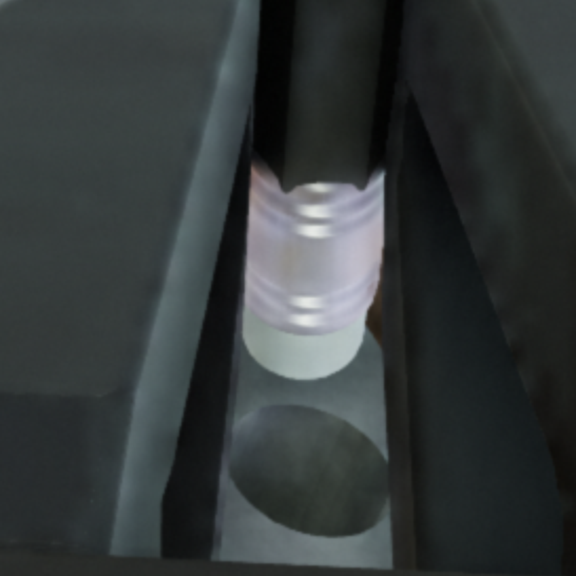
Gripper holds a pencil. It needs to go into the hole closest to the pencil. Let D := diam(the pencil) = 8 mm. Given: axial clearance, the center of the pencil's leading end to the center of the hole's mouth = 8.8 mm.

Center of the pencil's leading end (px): (301, 336)
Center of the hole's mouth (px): (310, 469)
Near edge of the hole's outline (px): (285, 527)
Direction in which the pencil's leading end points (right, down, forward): [0.00, 0.59, 0.81]
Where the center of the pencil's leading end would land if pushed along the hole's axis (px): (258, 439)
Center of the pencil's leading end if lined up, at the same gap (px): (355, 366)

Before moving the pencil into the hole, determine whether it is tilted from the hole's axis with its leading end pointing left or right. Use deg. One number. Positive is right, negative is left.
10

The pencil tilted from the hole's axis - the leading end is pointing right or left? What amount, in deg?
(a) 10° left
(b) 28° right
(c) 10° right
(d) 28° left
c

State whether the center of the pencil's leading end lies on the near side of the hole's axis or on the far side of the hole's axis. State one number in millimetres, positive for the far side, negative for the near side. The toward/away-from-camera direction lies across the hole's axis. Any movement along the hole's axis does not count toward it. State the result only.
0.5

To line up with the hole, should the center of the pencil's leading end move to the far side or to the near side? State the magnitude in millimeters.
Near side, 0.5 mm

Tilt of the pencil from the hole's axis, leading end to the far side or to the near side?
Far side

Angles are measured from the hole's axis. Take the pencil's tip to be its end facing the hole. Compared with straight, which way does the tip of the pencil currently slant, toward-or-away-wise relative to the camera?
Away from the camera
